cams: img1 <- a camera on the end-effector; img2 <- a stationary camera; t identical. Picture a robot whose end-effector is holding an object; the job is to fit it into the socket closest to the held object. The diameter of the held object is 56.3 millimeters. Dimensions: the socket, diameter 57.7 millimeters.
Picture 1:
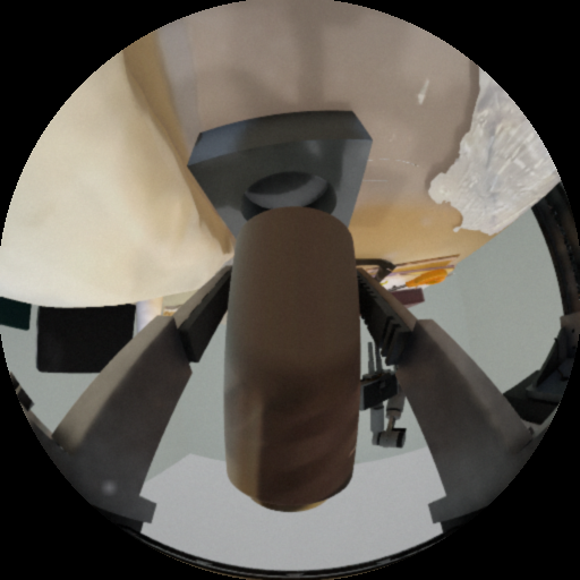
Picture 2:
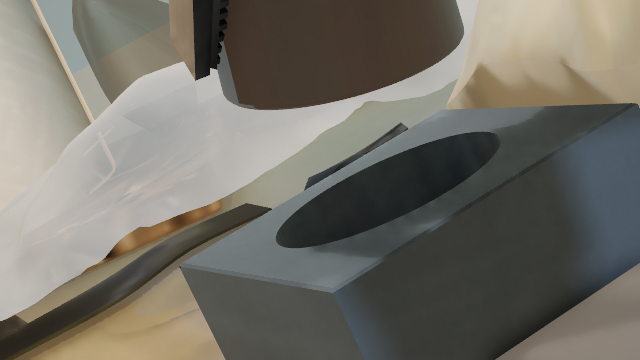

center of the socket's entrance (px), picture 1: (289, 207)
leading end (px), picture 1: (294, 247)
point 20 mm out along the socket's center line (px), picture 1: (292, 235)
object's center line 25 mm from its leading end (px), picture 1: (293, 295)
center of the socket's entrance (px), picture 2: (387, 188)
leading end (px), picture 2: (344, 64)
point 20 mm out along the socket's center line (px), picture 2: (351, 112)
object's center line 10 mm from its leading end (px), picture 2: (333, 23)
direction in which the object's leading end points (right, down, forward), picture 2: [0.26, 0.91, 0.33]
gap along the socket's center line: 32.3 mm
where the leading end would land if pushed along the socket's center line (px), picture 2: (402, 190)
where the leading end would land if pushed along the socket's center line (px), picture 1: (288, 197)
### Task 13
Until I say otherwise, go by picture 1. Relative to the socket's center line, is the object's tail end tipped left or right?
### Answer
left
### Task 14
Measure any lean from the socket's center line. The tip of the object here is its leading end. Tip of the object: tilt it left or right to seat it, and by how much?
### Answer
Left by 5.9°
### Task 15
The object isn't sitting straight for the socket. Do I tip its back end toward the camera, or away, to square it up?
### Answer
Away
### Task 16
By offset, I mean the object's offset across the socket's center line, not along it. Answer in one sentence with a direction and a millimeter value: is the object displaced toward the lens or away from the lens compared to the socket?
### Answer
It is displaced 8.7 mm toward the lens.
